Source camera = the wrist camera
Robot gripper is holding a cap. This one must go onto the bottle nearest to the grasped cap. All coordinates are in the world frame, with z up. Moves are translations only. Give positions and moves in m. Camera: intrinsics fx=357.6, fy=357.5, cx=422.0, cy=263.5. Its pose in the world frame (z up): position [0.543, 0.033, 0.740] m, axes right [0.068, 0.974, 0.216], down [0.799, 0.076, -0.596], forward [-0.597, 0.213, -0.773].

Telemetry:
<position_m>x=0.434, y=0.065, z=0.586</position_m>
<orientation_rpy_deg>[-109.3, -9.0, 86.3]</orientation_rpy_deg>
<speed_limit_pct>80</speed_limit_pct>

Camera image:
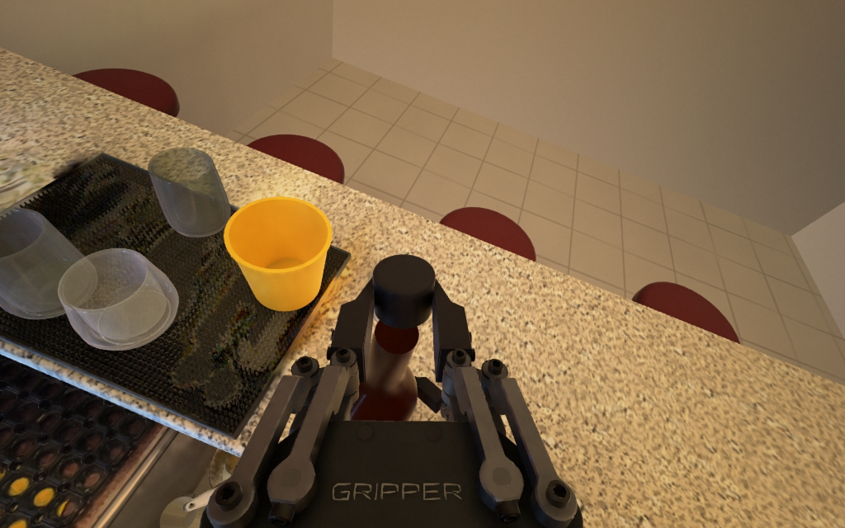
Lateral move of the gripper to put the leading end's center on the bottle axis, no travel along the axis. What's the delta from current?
x=-0.004, y=0.003, z=0.000
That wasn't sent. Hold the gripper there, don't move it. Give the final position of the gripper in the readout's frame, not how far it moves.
x=0.434, y=0.065, z=0.586
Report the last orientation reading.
[-109.3, -9.0, 86.3]
